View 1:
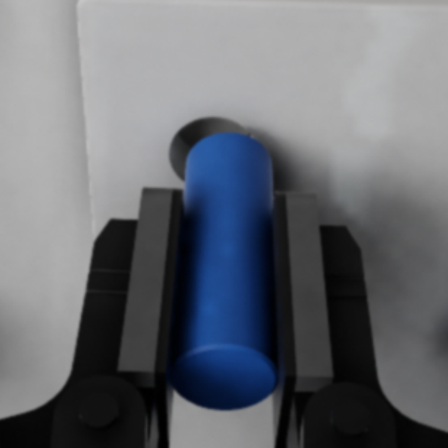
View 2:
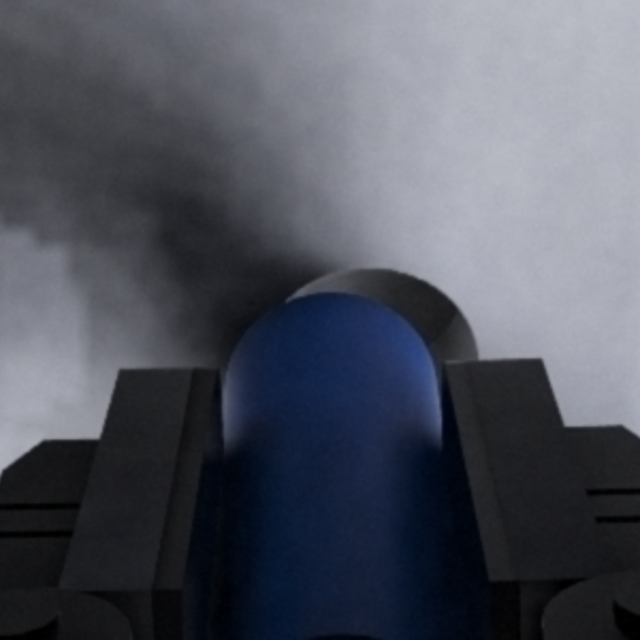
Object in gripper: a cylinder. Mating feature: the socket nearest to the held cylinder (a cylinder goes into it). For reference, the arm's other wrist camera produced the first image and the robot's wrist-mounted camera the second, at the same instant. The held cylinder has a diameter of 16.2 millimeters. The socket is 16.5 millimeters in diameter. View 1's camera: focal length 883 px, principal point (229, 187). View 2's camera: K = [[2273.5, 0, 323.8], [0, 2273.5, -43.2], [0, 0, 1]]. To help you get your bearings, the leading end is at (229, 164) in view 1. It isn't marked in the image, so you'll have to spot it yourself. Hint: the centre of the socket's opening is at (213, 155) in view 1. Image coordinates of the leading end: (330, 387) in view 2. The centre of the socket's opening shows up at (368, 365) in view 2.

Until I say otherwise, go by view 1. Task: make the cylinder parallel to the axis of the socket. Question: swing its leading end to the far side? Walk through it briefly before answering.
If it were straight, the cylinder would be seen about 34° from end-on
It's seen about 40° from end-on
Its tail end leans 40 - 34 = 6° to the far side, so its leading end points to the near side
Answer: Yes
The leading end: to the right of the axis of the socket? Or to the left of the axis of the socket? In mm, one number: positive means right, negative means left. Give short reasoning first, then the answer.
Leading end at (229, 164), socket at (213, 155)
Gap along the axis ≈ 3.0 mm
Pushed straight in, it lands at (229, 155)
Its miss has a component of 15.4 px right
Scale that way ≈ 5.22 px/mm
Offset = 15.4 / 5.22 = 3.0 mm
Answer: 3.0
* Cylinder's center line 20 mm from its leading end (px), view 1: (227, 240)
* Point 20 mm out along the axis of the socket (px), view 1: (211, 219)
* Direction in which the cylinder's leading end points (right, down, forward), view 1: [0.02, -0.67, 0.74]
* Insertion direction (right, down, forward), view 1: [0.00, -0.58, 0.82]
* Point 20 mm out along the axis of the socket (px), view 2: (374, 516)
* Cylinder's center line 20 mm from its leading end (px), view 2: (334, 514)
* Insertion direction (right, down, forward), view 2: [0.00, -0.36, 0.93]
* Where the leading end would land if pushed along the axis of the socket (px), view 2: (330, 367)
